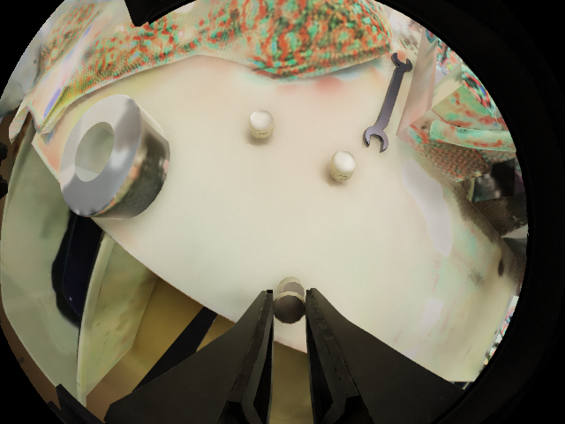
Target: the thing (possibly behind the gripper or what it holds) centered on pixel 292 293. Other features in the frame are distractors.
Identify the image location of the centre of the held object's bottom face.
(289, 307)

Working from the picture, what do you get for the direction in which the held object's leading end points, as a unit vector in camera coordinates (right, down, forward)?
[0.02, 0.19, 0.98]

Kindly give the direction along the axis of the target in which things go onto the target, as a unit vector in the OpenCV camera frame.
[-0.06, 0.08, 1.00]

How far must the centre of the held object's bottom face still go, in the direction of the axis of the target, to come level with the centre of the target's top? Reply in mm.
21.4 mm

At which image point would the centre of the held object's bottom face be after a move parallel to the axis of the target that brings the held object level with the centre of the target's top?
(285, 293)

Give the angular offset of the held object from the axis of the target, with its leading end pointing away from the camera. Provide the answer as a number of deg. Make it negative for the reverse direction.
7
